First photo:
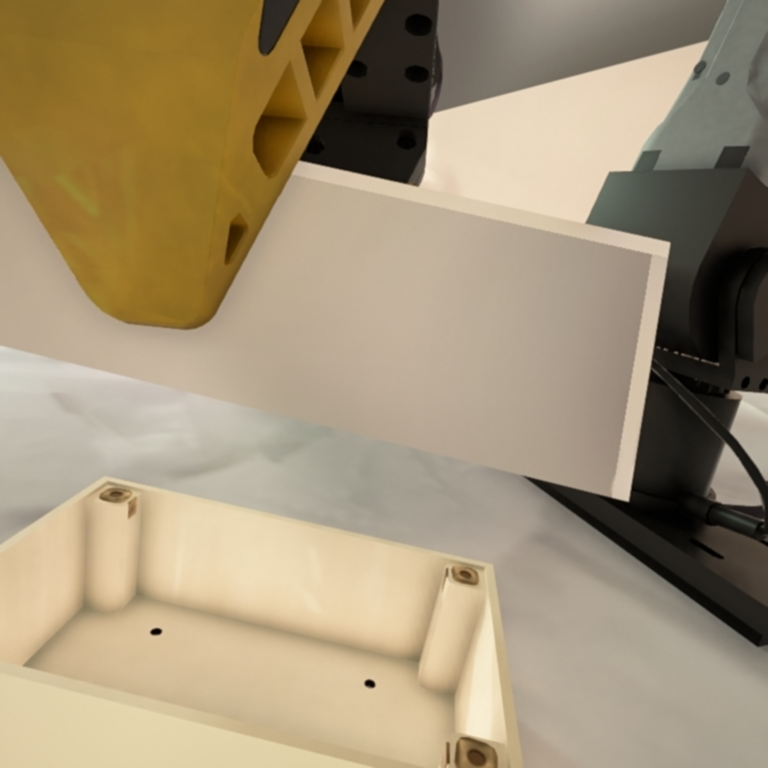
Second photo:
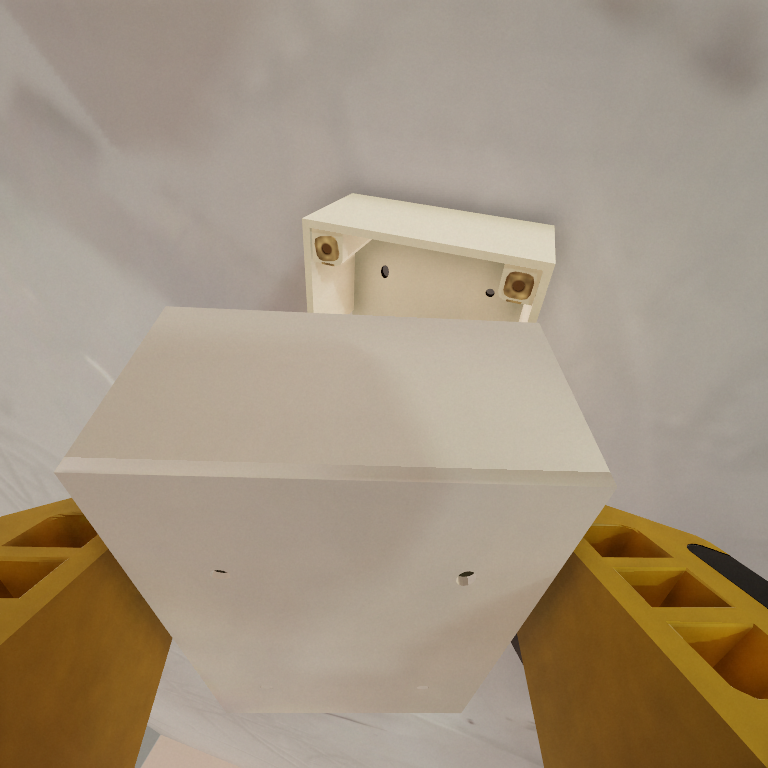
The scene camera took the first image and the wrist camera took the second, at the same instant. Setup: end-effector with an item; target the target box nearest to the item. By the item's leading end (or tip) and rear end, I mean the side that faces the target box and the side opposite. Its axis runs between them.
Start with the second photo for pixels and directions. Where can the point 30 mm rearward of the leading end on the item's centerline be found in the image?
[346, 614]

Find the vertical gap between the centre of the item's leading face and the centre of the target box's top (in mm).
41 mm

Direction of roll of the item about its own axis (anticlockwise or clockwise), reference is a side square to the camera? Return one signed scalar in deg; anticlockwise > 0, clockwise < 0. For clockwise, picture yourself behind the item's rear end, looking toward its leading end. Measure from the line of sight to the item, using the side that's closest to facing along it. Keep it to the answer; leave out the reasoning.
+1

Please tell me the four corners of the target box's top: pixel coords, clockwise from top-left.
[300, 217], [557, 263], [469, 526], [316, 476]

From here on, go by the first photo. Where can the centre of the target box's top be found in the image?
[253, 591]

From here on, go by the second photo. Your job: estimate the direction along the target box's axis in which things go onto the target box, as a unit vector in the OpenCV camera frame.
[0.32, -0.57, 0.75]

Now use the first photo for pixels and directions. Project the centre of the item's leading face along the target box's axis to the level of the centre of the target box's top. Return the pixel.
[252, 594]

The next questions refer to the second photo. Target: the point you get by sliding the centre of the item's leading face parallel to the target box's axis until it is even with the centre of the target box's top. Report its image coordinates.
[398, 400]

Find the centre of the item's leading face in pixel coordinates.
[353, 494]

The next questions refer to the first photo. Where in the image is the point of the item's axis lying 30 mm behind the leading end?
[317, 268]

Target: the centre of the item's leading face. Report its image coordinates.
[279, 413]

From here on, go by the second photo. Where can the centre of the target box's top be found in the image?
[401, 400]

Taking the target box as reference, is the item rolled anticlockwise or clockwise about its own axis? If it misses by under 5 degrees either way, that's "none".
none

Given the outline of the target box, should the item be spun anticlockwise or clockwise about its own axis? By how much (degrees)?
0 degrees

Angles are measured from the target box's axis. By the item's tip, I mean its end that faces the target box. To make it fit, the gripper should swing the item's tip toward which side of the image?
Right

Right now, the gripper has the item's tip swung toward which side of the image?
Left

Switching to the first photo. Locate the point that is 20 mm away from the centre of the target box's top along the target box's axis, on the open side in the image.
[265, 508]

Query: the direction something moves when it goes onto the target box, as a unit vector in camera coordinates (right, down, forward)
[-0.18, 0.95, 0.25]

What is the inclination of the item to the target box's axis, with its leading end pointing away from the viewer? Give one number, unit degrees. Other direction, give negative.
-19
